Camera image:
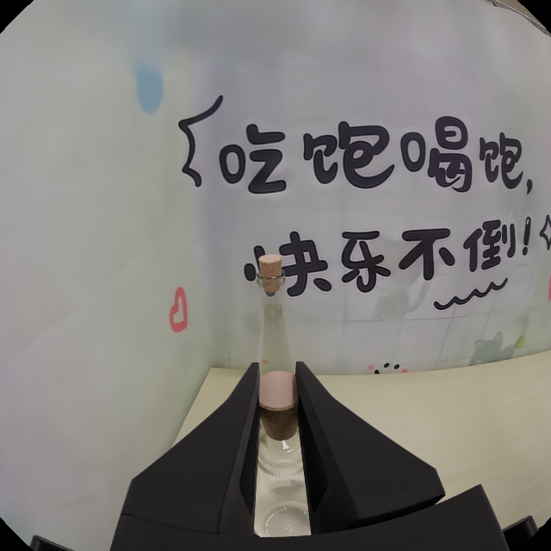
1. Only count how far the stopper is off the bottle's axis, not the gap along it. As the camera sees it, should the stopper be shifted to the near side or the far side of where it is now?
the near side
